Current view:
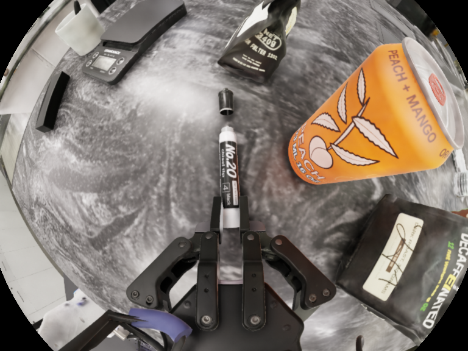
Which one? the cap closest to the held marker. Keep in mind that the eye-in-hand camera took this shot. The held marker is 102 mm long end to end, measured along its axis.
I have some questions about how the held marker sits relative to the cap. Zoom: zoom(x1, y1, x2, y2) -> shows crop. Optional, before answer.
zoom(160, 80, 260, 180)
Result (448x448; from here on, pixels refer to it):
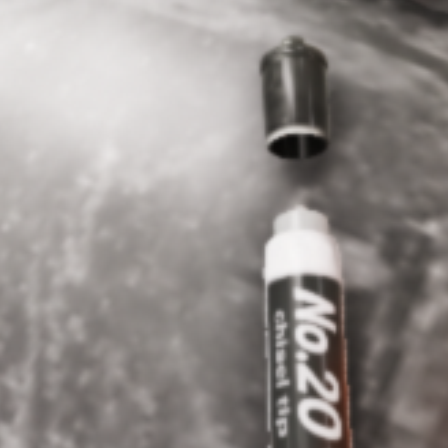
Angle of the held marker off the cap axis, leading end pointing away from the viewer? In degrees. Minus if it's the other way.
+7
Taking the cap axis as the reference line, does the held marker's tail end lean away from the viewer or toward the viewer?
Toward
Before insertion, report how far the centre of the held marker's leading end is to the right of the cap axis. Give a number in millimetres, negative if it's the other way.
-0.2
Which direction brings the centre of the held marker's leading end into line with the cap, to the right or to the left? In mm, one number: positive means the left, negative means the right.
-0.2
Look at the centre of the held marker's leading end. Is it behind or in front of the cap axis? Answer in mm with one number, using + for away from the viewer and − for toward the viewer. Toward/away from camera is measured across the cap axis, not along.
+0.1
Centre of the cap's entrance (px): (298, 146)
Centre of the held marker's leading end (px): (300, 206)
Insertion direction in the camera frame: [-0.06, -0.99, 0.10]
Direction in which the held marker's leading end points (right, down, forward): [-0.05, -0.98, 0.21]
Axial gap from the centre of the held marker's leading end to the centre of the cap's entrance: 15.9 mm
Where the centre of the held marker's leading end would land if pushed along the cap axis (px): (297, 146)
